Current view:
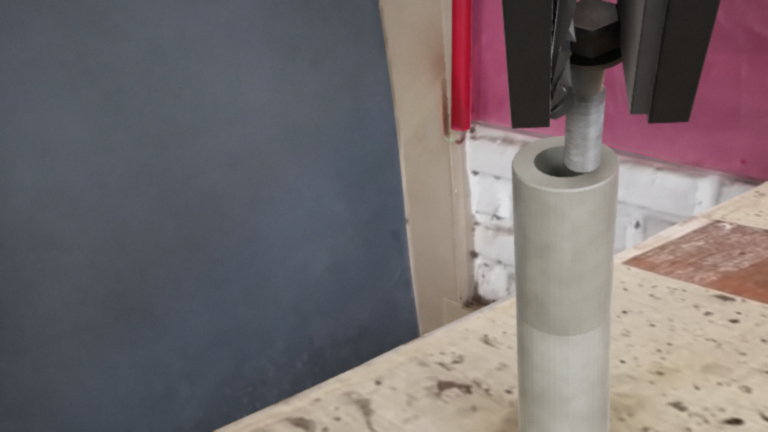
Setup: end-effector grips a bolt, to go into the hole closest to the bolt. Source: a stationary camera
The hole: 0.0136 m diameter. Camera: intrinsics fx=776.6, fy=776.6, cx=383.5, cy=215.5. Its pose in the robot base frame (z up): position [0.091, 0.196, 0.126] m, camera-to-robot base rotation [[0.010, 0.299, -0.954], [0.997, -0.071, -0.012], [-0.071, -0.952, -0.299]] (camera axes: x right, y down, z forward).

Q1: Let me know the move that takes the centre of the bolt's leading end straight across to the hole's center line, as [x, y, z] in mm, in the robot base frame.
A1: [-3.4, -3.0, 0.9]
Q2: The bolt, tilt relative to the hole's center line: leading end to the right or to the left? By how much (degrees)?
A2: left, 1°
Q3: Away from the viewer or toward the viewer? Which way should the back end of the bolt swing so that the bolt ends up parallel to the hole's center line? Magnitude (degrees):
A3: away, 13°
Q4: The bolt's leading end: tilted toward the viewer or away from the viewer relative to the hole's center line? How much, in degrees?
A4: away, 13°
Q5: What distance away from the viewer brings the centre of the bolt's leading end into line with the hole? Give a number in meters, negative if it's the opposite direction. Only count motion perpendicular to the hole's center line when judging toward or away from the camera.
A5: +0.0027
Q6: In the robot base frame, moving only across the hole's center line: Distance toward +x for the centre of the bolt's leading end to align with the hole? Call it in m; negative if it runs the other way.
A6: -0.0034
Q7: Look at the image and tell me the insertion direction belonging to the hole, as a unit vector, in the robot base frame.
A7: [-0.29, 0.05, -0.96]
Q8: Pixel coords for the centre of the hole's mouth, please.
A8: [564, 161]
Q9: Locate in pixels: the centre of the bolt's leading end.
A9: [582, 160]
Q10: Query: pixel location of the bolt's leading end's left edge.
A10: [563, 159]
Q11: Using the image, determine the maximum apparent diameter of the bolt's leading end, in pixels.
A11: 37 px
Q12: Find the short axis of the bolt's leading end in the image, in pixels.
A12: 25 px
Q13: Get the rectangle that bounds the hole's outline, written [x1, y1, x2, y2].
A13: [533, 145, 596, 177]
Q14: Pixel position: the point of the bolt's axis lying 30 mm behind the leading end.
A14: [588, 46]
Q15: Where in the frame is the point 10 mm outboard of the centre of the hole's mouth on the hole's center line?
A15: [565, 121]
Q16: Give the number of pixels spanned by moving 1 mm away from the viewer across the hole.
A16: 2.3
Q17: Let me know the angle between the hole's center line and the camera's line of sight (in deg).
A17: 59°
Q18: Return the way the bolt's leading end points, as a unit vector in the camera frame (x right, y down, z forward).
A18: [0.14, 0.67, 0.73]
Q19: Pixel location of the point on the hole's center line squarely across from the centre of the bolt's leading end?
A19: [564, 153]
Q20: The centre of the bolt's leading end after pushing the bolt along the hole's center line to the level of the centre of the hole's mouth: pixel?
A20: [581, 167]
